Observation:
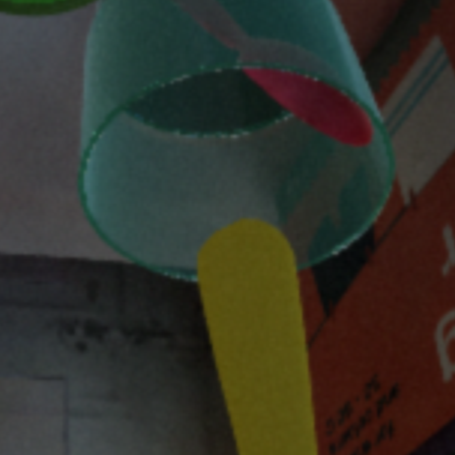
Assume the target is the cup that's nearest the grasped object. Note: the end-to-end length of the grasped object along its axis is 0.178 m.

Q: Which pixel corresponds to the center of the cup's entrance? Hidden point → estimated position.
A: (238, 184)
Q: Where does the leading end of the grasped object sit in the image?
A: (244, 221)
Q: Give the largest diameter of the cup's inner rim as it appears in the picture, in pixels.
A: 305 px
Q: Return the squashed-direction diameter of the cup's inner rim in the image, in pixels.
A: 210 px
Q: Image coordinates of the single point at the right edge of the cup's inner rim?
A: (388, 167)
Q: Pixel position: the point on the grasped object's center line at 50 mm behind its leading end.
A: (266, 366)
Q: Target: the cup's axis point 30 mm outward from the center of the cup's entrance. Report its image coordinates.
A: (251, 265)
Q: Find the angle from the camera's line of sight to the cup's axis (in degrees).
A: 45°
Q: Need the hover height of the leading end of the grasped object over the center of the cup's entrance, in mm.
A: 14.3 mm
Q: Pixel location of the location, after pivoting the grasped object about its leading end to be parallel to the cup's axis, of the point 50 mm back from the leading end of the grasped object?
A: (267, 376)
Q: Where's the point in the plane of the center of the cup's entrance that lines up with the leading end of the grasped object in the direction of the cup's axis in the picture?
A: (238, 184)
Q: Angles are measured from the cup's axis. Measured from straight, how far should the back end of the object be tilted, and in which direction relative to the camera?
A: 4°, away from the camera
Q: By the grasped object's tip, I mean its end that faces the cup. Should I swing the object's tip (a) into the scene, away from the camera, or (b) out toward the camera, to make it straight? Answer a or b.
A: b
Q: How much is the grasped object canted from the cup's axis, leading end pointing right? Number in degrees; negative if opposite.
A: 0
